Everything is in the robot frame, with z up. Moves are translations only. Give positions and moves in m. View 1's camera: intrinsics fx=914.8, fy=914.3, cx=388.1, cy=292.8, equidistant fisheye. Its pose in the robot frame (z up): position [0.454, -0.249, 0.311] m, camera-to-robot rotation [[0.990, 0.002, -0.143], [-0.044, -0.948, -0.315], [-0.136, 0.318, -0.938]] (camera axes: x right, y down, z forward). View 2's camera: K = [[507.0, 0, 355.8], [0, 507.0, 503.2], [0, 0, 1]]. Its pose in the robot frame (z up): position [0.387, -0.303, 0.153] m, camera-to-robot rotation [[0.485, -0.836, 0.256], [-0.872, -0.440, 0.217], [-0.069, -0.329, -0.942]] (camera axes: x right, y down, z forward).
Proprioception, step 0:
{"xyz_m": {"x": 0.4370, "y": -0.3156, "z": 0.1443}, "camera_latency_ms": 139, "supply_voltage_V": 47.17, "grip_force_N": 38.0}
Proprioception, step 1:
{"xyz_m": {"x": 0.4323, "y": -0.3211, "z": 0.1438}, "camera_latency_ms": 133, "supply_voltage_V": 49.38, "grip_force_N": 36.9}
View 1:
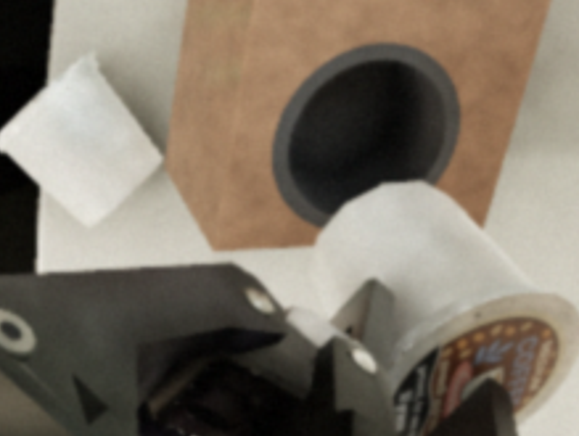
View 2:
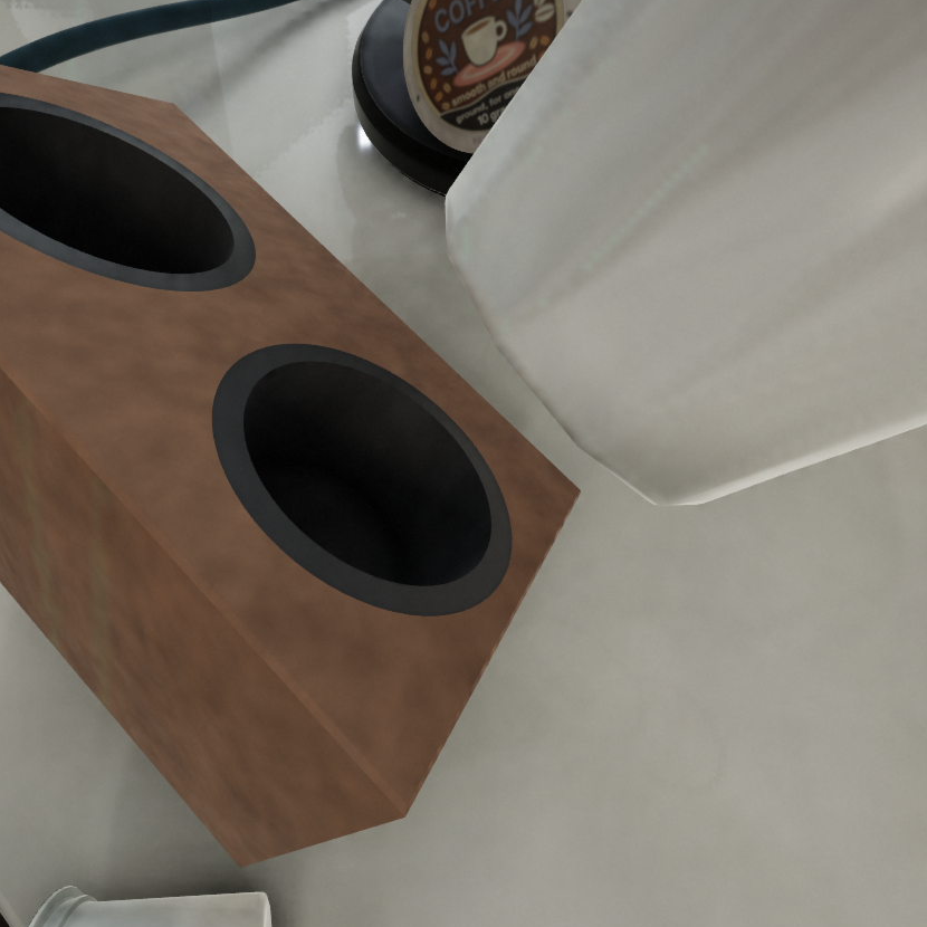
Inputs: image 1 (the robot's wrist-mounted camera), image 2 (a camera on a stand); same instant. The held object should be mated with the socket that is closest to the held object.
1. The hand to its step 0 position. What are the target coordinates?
{"x": 0.4370, "y": -0.3156, "z": 0.1443}

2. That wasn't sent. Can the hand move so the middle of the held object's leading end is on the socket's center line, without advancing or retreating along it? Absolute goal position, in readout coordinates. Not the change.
{"x": 0.4441, "y": -0.3130, "z": 0.1388}

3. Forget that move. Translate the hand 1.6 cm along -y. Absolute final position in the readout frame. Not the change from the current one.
{"x": 0.4323, "y": -0.3371, "z": 0.1438}
